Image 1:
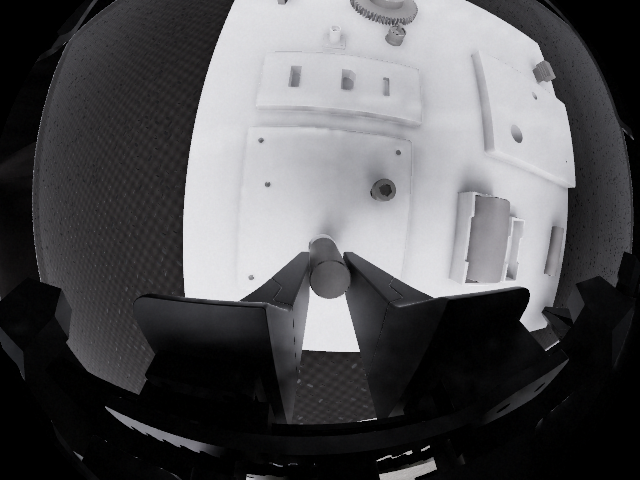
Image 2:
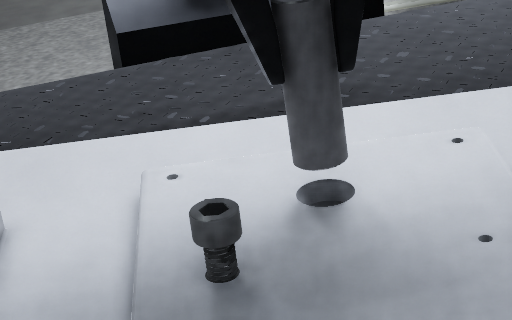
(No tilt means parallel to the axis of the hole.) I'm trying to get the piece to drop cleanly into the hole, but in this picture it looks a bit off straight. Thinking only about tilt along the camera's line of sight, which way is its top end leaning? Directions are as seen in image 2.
Away from the camera

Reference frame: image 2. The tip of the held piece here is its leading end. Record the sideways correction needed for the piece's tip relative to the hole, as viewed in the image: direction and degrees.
Left, 2°

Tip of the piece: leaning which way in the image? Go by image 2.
Right
